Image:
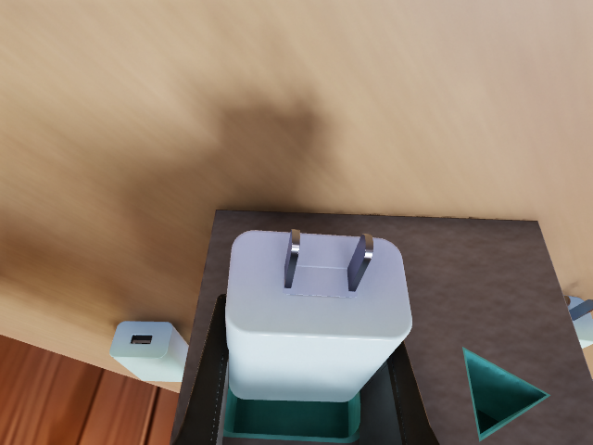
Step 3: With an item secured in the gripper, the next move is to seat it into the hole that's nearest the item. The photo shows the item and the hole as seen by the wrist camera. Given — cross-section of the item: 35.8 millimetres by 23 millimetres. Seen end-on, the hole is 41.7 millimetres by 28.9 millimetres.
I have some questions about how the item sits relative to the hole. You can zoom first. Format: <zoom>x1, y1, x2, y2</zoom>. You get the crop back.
<zoom>140, 105, 480, 445</zoom>
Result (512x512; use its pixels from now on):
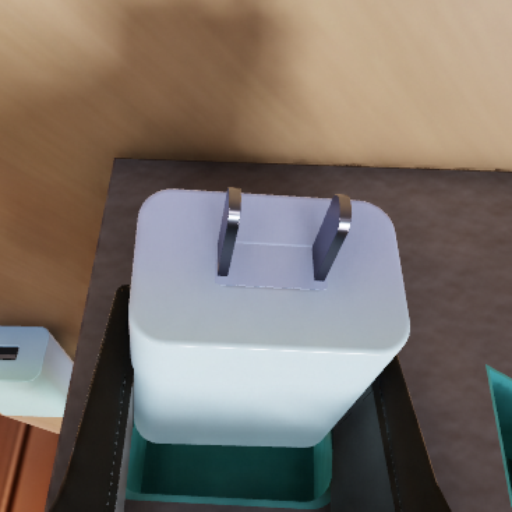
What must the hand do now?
Swing the item's back end 7 degrees left, pivoting on its leading end. Turn it 3 degrees clockwise, as seen from its back end. Shift the item 3.7 mm toward the camera. Then slide it straight in.
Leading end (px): (232,382)
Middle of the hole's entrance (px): (225,418)
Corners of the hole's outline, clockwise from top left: (132,344), (328,352), (333,503), (110,491)
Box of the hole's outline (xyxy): [110, 344, 333, 503]
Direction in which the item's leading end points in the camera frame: [-0.11, 0.58, 0.81]
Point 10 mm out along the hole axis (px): (224,403)
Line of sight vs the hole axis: 16 degrees
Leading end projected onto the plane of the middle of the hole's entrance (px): (232,399)
